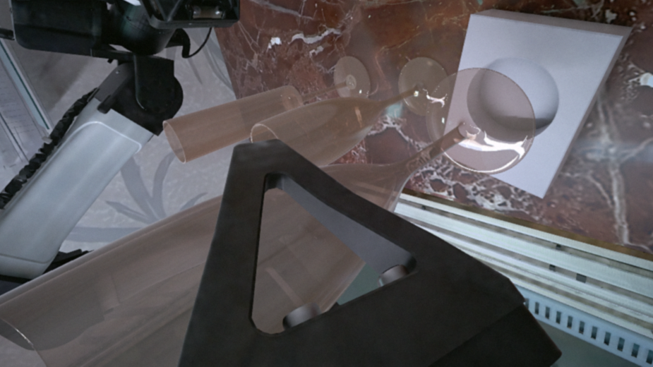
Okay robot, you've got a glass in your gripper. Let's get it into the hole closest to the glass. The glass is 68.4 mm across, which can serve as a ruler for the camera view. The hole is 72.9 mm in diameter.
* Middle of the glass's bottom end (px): [475, 123]
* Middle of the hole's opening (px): [508, 101]
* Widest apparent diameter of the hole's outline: 92 px
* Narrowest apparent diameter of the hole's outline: 85 px
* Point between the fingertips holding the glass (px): [254, 199]
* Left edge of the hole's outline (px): [467, 90]
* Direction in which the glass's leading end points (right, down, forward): [0.70, -0.38, 0.60]
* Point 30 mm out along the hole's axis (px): [493, 111]
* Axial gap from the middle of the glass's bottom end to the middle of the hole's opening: 90.2 mm
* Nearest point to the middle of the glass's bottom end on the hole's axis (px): [456, 138]
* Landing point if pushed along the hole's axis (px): [526, 88]

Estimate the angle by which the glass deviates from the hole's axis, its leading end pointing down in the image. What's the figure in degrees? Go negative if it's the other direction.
1

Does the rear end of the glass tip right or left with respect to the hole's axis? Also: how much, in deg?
1° left

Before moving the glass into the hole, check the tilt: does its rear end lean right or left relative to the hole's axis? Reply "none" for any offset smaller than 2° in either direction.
none

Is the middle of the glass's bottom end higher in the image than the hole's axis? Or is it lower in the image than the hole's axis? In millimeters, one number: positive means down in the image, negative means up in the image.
-14.2

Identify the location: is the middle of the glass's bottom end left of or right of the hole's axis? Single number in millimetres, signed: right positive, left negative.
10.0

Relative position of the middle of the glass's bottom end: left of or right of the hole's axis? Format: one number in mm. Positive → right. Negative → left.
10.0
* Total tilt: 1°
